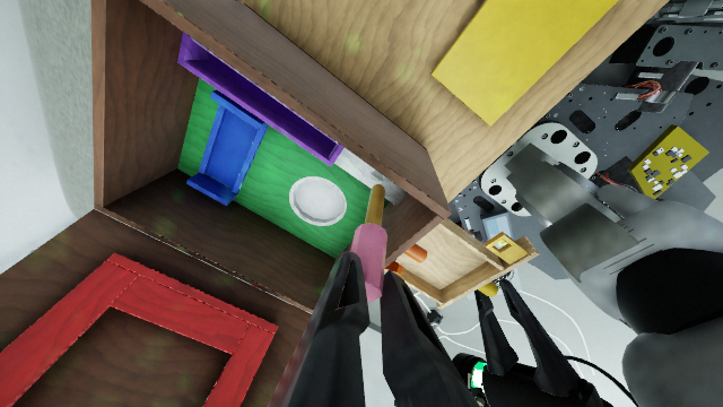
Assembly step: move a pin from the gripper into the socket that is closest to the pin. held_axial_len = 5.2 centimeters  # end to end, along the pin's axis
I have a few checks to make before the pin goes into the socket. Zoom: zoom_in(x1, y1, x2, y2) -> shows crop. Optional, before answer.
zoom_in(330, 120, 450, 240)
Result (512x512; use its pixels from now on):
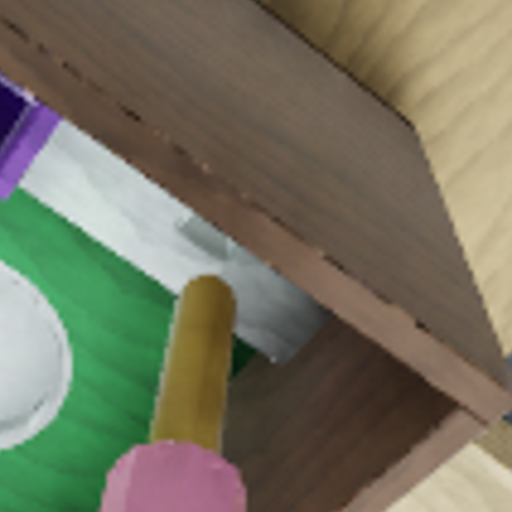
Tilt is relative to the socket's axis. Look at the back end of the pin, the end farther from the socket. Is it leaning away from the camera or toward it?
Away
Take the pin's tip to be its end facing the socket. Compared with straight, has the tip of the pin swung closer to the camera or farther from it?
closer
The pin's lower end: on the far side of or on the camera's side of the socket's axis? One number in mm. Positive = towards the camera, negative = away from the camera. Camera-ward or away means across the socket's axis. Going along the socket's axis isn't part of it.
2.4
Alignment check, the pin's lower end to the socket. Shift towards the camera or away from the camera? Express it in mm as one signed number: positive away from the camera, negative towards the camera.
2.4
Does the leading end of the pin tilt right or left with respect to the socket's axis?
right
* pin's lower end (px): (209, 284)
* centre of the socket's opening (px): (222, 223)
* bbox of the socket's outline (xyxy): [176, 180, 268, 263]
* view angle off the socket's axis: 25°
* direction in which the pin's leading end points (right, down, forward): [0.15, -0.64, 0.75]
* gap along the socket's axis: 20.9 mm
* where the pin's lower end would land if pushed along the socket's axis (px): (217, 205)
